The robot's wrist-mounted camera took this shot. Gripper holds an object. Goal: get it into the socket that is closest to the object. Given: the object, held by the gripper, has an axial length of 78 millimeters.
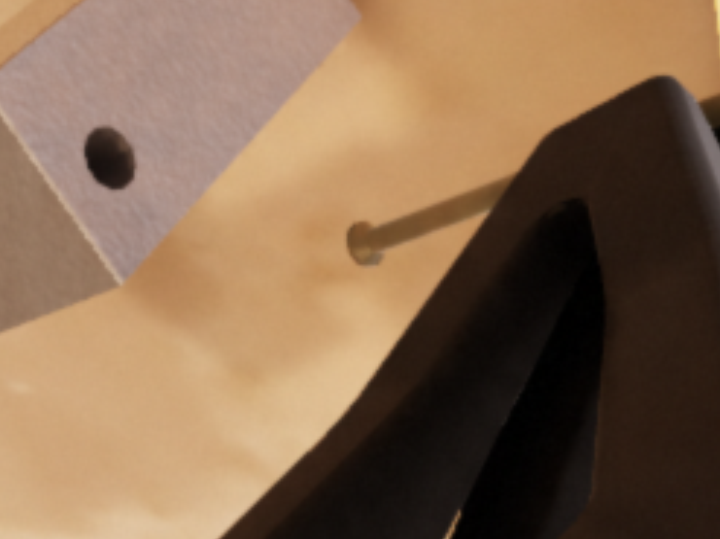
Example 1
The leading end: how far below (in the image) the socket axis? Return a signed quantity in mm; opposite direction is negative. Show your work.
Leading end at (360,246), socket at (110,158)
Gap along the axis ≈ 22.0 mm
Pushed straight in, it lands at (212,300)
Its miss has a component of 170.1 px down in the image
Scale that way ≈ 9.24 px/mm
Offset = 170.1 / 9.24 = 18.4 mm
Answer: 18.4
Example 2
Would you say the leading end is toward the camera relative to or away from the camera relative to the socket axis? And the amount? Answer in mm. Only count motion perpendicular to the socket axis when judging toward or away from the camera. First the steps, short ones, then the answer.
Leading end at (360,246), socket at (110,158)
Gap along the axis ≈ 22.0 mm
Pushed straight in, it lands at (212,300)
Its miss has a component of 43.3 px away from the camera
Scale that way ≈ 6.52 px/mm
Offset = 43.3 / 6.52 = 6.6 mm
Answer: away, 6.6 mm
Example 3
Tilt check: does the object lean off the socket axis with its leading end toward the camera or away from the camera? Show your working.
Leading end at (360,246)
30 mm back along its center line: (576,163)
If it were straight, that would be at (601,158)
The difference has a component of 22.7 px toward the camera
At about 5.53 px/mm, that's 22.7 / 5.53 = 4.1 mm
Its back end leans asin(4.1 / 30) = 8° that way, so its leading end points away from the camera
Answer: away
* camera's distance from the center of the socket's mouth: 17.9 cm
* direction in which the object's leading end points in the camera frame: [-0.64, 0.36, 0.68]
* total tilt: 8 degrees
